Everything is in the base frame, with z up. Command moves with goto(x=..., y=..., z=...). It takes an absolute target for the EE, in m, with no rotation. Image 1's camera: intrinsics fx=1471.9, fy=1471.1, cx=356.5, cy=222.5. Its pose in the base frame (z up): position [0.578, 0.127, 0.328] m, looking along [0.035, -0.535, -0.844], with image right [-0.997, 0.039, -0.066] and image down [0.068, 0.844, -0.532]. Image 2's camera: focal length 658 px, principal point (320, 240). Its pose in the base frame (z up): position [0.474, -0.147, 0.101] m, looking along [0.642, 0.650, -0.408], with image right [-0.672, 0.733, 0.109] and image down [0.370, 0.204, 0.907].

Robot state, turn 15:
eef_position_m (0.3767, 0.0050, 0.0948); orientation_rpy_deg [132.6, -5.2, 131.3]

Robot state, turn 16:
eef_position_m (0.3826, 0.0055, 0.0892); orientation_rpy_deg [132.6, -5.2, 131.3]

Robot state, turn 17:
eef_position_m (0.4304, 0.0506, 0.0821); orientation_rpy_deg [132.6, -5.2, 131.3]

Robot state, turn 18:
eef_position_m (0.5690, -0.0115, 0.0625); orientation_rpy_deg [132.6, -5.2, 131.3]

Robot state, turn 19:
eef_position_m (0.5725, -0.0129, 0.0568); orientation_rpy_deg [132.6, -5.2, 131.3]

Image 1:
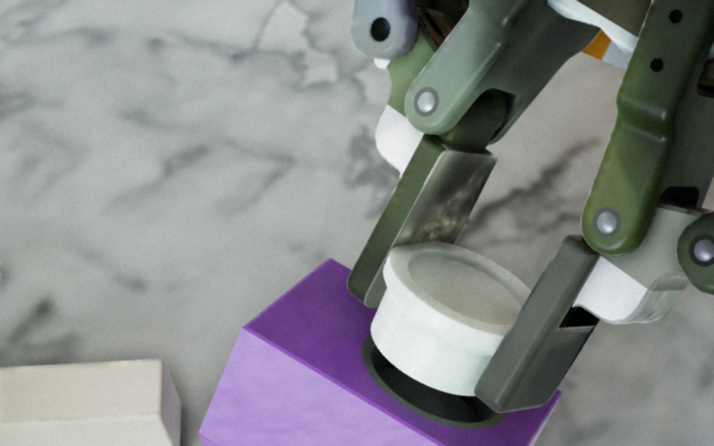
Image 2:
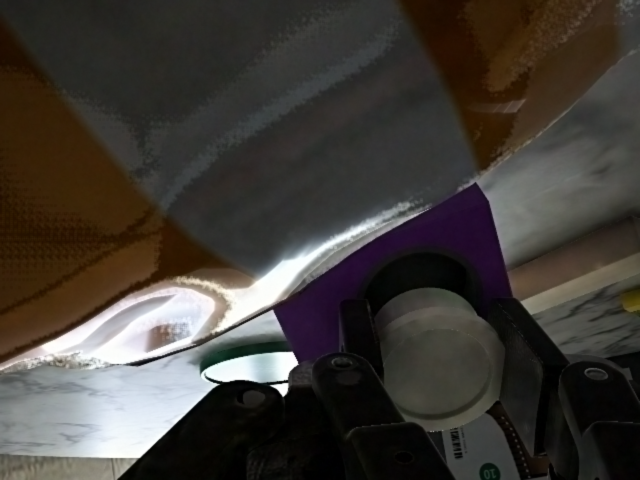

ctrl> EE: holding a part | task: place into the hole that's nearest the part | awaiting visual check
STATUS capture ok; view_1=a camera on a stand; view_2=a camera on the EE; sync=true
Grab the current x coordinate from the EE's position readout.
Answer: 0.5725
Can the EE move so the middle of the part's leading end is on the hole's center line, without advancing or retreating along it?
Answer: goto(x=0.5692, y=-0.0156, z=0.0535)
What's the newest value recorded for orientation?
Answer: [132.6, -5.2, 131.3]
